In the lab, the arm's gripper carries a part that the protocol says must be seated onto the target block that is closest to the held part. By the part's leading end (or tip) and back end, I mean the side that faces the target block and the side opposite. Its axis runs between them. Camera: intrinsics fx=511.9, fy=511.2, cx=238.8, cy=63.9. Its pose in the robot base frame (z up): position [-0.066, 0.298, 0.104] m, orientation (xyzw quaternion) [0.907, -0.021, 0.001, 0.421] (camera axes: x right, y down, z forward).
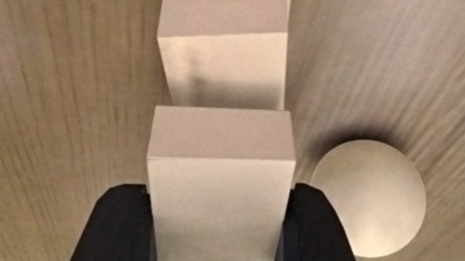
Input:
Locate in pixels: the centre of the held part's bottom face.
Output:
(218, 189)
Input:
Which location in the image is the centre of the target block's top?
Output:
(229, 115)
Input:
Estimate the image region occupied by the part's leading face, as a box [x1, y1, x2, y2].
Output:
[155, 104, 290, 251]
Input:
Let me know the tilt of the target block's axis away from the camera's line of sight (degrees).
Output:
56
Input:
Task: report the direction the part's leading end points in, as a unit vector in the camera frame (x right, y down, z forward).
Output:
[-0.01, -0.66, 0.75]
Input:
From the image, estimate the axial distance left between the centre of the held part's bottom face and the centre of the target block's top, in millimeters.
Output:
13.9
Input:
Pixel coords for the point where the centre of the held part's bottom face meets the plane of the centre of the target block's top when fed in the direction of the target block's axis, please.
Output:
(219, 143)
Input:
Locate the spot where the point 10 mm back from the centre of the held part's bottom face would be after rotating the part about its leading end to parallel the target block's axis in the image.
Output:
(218, 227)
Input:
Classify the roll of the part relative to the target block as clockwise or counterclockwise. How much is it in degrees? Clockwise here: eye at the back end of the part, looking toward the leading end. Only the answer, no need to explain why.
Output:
6° clockwise
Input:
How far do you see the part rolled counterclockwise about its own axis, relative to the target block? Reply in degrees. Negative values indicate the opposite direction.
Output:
-6
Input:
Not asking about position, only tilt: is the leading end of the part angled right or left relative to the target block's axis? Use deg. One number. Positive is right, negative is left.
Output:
0
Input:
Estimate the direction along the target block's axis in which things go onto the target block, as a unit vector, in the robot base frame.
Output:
[0.00, 0.00, -1.00]
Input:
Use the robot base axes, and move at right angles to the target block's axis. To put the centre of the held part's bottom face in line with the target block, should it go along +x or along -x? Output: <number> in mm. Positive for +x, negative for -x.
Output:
3.4
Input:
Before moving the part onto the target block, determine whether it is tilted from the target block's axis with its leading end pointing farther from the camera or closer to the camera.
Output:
farther
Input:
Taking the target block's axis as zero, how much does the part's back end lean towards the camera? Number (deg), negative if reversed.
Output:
8
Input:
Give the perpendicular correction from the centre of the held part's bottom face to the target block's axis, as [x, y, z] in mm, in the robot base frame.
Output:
[3.4, 13.2, 0.0]
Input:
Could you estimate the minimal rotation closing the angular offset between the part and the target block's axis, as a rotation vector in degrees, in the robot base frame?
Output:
[9, 0, 0]
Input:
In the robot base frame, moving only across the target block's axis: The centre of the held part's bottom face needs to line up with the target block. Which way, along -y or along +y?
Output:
+y
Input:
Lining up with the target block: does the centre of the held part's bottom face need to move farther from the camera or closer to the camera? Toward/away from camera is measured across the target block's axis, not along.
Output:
closer
